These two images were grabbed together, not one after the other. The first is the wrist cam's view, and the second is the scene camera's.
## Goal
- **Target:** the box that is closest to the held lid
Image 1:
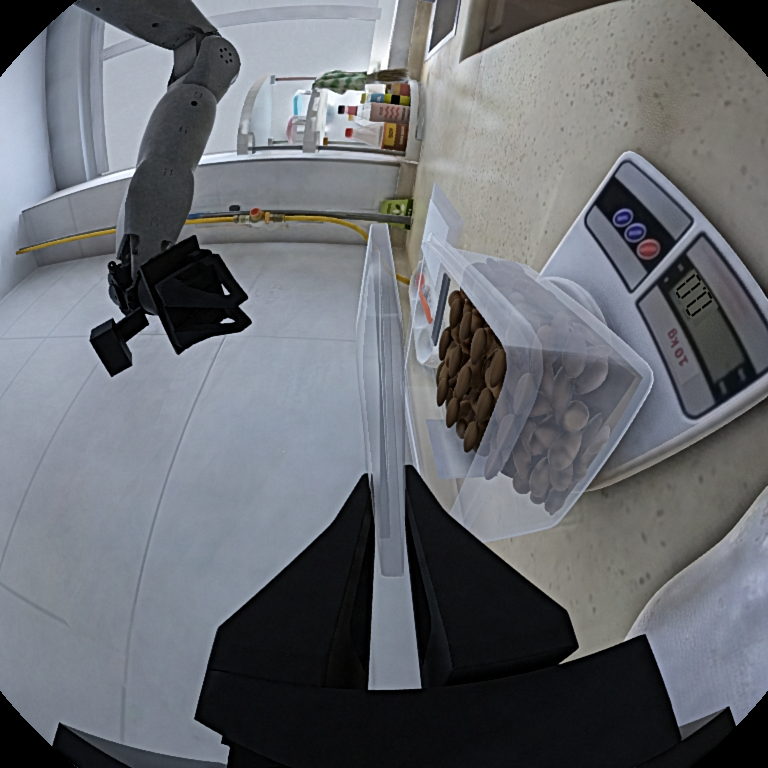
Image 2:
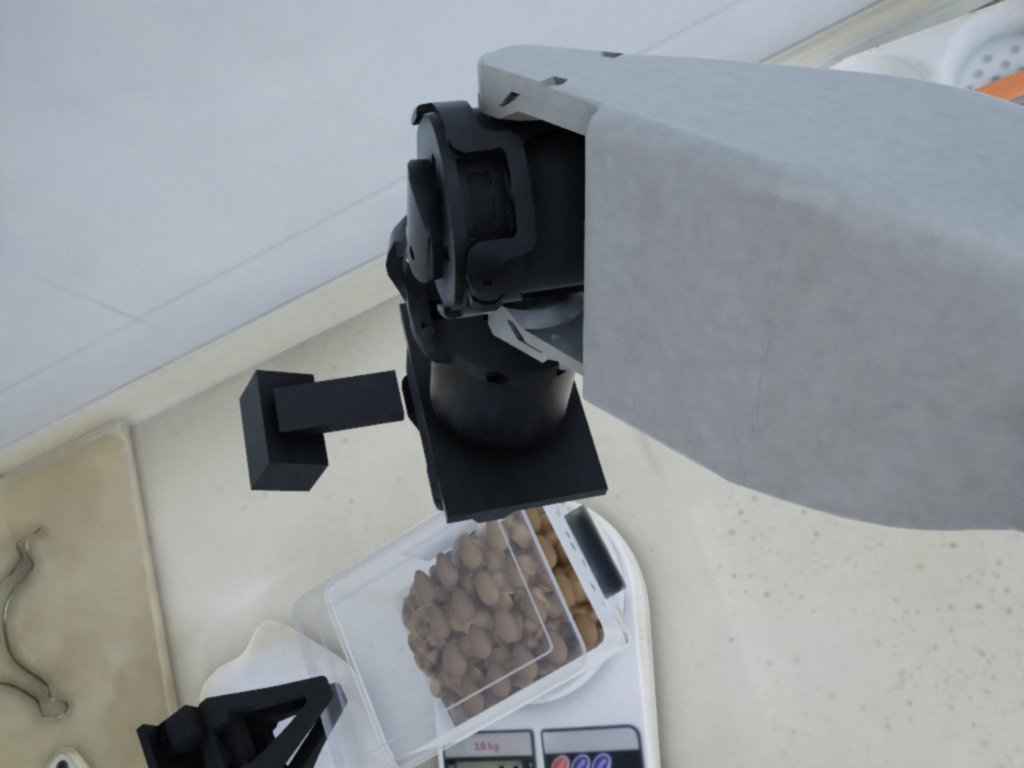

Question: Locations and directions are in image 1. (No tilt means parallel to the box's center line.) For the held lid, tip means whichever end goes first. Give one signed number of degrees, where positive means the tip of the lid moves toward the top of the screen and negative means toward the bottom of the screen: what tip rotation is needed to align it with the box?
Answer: -6

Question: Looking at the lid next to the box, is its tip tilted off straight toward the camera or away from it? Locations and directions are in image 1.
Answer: Its tip is tilted off toward the camera.

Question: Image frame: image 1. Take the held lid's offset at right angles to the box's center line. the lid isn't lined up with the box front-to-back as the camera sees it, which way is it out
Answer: forward, toward the camera

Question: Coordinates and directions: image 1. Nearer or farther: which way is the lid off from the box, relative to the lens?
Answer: Nearer
